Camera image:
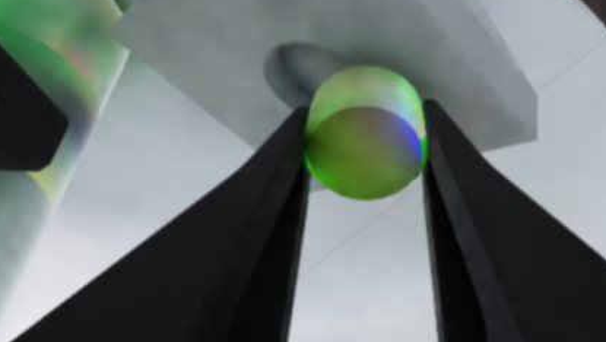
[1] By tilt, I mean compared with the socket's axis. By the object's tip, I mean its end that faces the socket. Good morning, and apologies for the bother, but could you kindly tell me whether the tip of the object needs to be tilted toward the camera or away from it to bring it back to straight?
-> Toward
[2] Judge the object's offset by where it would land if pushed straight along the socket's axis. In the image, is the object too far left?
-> No
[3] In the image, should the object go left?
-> Yes
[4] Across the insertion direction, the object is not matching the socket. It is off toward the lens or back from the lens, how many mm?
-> Toward the lens, 9 mm.
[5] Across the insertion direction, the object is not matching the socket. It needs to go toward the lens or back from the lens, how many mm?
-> Back from the lens, 9 mm.
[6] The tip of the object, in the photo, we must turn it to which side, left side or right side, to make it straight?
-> right
